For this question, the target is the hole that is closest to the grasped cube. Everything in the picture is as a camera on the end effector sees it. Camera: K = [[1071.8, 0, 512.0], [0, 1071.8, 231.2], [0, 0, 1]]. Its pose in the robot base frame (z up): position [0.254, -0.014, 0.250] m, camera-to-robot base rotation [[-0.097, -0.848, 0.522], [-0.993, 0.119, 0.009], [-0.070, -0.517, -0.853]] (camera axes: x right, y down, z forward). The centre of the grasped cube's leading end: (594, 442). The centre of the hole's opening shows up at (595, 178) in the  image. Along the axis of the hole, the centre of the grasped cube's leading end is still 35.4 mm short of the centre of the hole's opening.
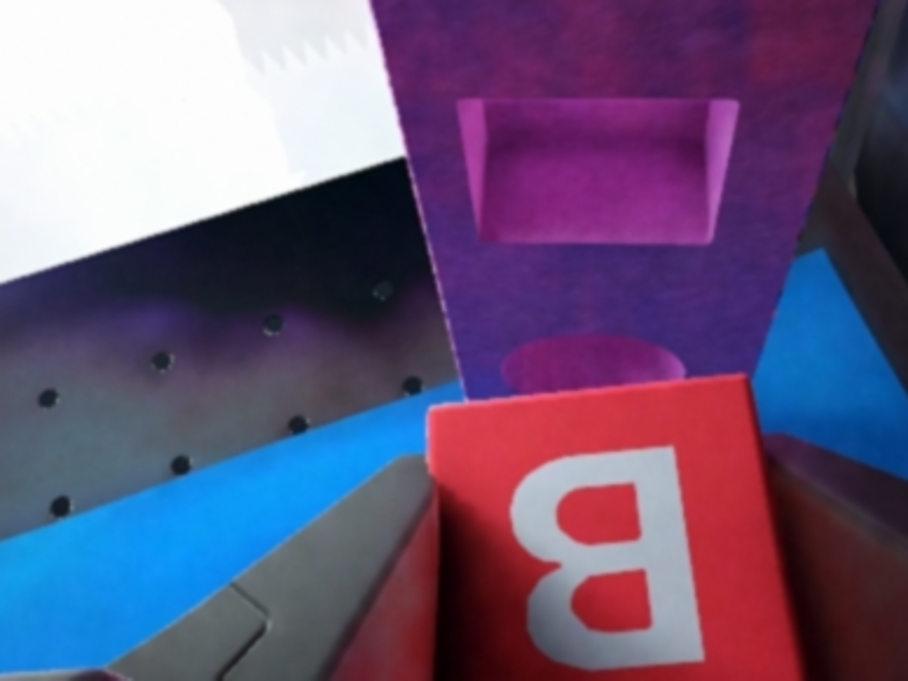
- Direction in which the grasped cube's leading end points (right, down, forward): [-0.06, -0.85, 0.52]
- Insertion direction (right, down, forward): [0.05, -0.86, 0.51]
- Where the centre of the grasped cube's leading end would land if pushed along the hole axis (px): (596, 159)
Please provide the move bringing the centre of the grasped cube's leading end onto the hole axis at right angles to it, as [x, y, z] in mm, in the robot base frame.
[0.0, 0.2, -4.0]
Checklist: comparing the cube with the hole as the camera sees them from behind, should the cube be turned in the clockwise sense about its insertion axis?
Yes
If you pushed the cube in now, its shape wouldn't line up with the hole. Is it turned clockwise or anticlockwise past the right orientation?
It's turned anticlockwise past it.
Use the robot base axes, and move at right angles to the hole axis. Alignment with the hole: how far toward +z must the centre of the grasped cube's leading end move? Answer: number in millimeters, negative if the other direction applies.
-4
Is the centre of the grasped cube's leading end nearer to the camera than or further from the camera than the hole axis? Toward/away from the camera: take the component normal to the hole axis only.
Nearer
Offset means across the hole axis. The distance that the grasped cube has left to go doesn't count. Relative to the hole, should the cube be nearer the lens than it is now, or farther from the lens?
Farther
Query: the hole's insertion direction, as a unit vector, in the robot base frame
[0.99, -0.14, 0.00]
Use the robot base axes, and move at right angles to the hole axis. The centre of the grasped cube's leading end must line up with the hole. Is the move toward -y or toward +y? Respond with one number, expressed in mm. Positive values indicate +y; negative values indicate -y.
0
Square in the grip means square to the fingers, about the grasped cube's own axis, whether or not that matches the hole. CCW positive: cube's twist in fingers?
+6°
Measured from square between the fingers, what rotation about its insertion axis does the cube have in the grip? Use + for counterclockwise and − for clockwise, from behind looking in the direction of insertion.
6°
